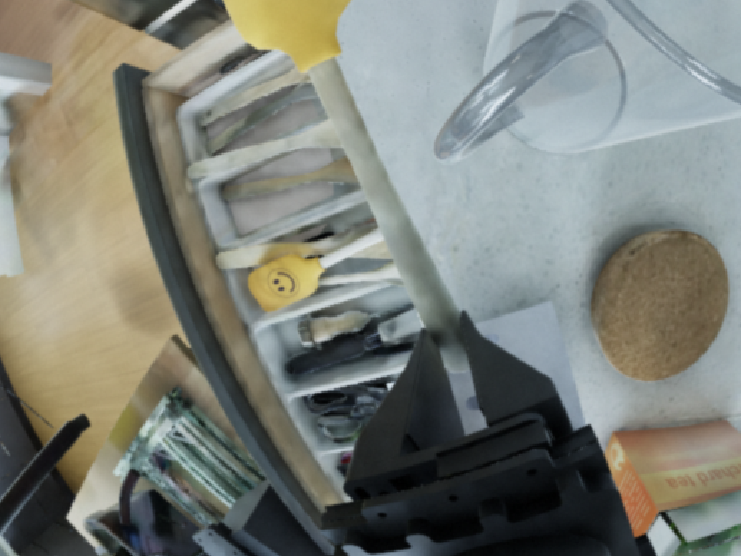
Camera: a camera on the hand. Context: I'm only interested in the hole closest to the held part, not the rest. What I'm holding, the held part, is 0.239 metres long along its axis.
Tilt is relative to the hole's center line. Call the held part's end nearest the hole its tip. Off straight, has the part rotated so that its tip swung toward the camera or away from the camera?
Toward the camera
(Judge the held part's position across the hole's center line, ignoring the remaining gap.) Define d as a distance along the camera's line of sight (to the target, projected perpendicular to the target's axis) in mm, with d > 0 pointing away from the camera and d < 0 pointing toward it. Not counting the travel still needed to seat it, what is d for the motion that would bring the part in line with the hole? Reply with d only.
-3
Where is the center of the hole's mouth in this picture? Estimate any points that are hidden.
(485, 400)
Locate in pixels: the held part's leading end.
(467, 368)
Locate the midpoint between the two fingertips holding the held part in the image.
(450, 328)
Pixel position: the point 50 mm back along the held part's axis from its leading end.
(426, 289)
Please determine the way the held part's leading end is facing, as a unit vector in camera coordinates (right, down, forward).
[0.38, 0.86, 0.34]
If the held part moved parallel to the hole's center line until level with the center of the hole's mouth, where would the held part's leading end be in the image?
(484, 395)
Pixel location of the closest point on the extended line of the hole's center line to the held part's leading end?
(468, 372)
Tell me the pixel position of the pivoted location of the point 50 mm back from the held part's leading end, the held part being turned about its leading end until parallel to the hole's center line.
(425, 298)
